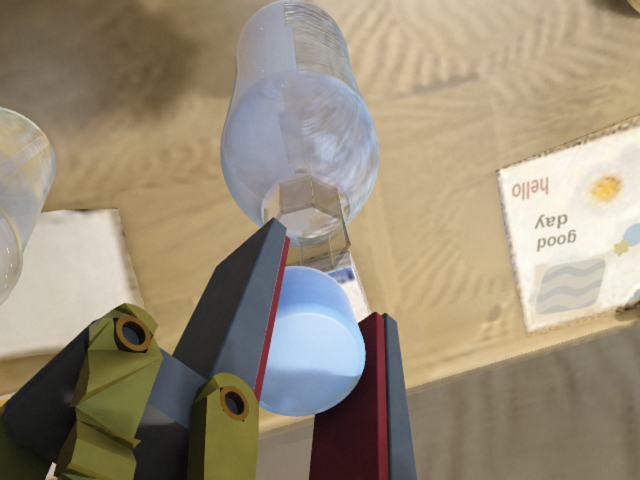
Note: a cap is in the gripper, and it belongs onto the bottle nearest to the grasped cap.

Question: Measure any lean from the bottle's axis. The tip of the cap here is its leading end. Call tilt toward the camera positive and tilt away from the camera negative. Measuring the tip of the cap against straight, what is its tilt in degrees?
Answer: -10°
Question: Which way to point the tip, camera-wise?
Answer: Toward the camera.
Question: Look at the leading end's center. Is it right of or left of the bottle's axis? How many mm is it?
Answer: 5.6 mm left
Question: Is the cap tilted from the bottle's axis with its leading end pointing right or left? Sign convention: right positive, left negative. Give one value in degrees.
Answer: -5
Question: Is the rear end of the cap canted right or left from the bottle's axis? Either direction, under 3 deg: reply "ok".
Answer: Right
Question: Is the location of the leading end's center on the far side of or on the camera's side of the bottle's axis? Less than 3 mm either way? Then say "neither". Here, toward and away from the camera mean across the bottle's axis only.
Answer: Far side
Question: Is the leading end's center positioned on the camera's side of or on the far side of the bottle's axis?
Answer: Far side
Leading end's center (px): (292, 319)
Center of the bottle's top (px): (307, 241)
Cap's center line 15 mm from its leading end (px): (298, 348)
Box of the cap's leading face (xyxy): [231, 264, 351, 370]
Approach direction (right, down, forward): [-0.06, -0.53, 0.85]
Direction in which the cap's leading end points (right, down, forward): [-0.14, -0.36, 0.92]
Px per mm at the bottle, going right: 3.3
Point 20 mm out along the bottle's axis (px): (310, 279)
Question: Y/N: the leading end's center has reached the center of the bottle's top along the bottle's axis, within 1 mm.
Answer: No
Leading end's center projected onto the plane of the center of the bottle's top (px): (289, 257)
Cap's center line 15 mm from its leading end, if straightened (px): (293, 358)
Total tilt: 11 deg
